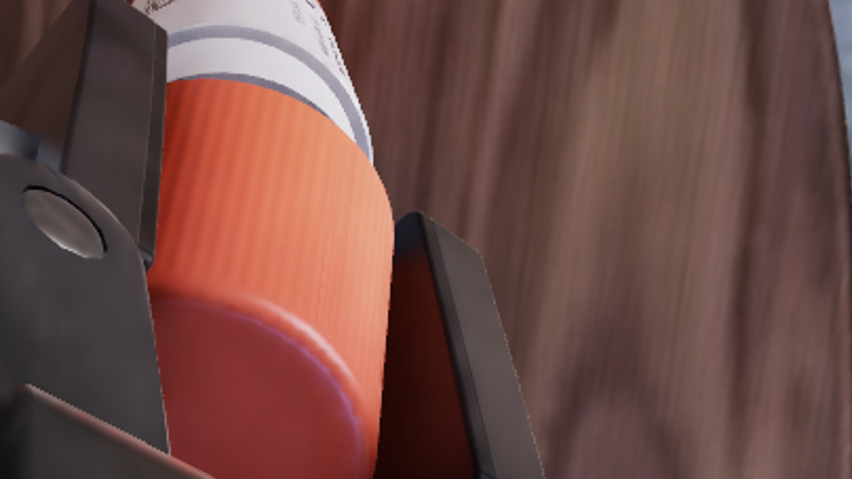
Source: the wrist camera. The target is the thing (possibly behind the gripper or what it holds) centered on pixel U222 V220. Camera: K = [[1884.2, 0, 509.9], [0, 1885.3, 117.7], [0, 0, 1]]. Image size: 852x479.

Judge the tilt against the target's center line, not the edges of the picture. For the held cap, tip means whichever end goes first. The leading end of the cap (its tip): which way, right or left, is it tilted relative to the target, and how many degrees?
Right, 7°
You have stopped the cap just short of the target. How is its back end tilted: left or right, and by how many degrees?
Left, 7°
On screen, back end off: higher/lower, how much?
Lower, 21°
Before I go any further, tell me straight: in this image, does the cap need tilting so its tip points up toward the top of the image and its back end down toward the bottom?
No
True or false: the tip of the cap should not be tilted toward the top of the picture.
True
